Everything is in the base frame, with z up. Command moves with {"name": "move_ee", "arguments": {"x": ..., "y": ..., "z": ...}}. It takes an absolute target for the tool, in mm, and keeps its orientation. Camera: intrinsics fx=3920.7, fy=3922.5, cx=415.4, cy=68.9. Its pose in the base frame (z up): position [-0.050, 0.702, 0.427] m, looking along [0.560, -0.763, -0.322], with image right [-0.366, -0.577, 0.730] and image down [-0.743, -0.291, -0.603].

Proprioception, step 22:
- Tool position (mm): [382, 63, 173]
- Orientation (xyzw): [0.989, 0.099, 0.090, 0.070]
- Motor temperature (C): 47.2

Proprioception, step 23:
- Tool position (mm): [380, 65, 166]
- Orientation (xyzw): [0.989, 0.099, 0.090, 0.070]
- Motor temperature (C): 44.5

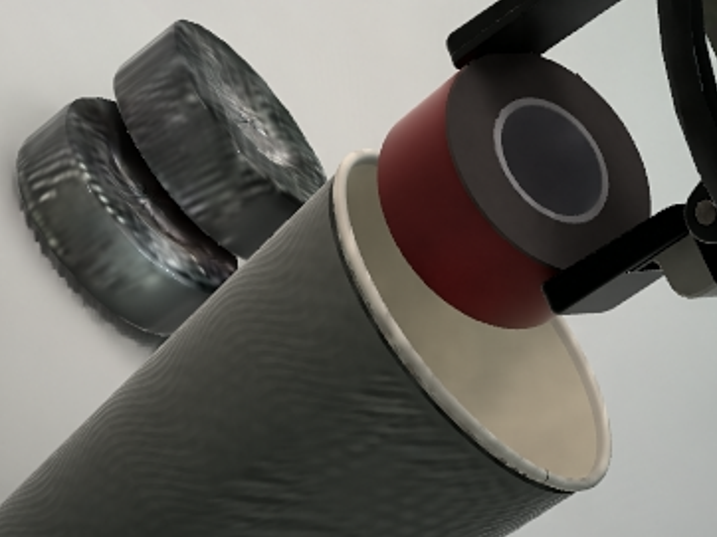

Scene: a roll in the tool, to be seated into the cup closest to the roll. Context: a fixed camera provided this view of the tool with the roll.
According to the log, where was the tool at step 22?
[382, 63, 173]
